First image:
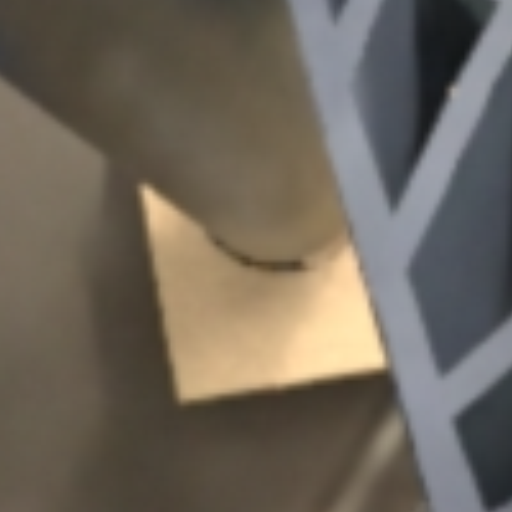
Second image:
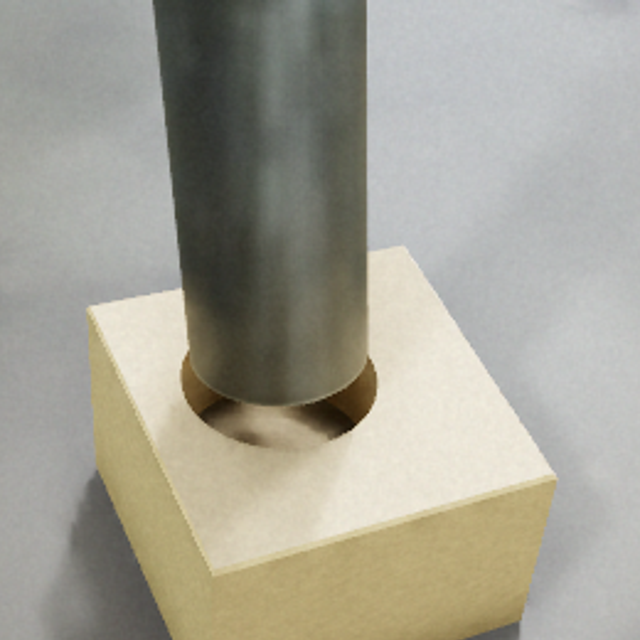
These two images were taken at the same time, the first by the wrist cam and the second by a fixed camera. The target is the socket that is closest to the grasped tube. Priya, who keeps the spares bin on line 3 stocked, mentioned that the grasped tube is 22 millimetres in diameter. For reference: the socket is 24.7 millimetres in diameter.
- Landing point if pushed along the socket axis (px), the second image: (278, 377)
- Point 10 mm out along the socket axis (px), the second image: (284, 320)
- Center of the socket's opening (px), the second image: (280, 377)
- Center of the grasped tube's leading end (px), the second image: (279, 351)

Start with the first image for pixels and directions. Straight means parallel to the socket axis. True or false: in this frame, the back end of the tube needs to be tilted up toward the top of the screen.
False

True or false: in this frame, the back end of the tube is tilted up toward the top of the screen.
True
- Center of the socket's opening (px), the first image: (281, 180)
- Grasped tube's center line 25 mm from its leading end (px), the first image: (256, 151)
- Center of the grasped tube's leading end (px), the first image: (278, 179)
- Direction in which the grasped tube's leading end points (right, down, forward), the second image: [-0.10, 0.75, 0.66]
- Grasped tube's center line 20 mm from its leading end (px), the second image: (272, 217)

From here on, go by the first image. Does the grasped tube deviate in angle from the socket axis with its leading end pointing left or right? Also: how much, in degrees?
4° right
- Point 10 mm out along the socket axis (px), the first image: (279, 179)
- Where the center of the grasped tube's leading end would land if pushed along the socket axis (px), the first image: (279, 179)
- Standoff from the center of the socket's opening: 4.6 mm
